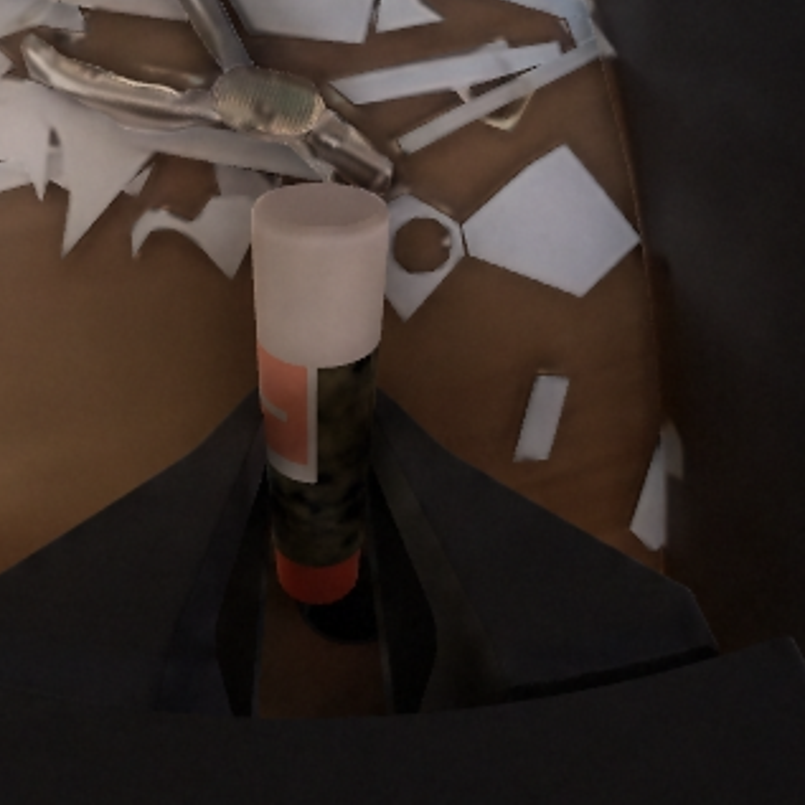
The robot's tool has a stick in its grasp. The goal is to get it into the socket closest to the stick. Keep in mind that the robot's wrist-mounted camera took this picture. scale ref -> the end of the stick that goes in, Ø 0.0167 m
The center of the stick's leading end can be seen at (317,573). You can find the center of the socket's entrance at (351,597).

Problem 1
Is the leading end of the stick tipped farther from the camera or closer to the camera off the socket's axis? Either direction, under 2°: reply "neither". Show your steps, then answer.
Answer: If it were straight, the stick would be seen about 30° from end-on
It's seen about 34° from end-on
Its back end leans 34 - 30 = 4° farther from the camera, so its leading end points closer to the camera
=> closer

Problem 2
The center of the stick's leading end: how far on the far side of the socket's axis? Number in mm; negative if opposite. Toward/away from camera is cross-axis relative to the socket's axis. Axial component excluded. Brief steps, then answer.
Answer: Leading end at (317,573), socket at (351,597)
Gap along the axis ≈ 0.9 mm
Pushed straight in, it lands at (317,575)
Its miss has a component of 20.9 px farther from the camera
Scale that way ≈ 4.02 px/mm
Offset = 20.9 / 4.02 = 5.2 mm
=> +5.2

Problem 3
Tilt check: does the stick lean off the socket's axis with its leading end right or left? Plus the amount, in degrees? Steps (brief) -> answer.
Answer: Leading end at (317,573)
50 mm back along its center line: (318,393)
If it were straight, that would be at (318,408)
The difference has a component of 0.9 px left
At about 6.44 px/mm, that's 0.9 / 6.44 = 0.1 mm
Its back end leans asin(0.1 / 50) = 0° that way
=> 0°
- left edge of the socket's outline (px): (302,595)
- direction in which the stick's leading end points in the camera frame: [-0.03, 0.88, 0.48]
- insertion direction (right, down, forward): [-0.03, 0.84, 0.54]
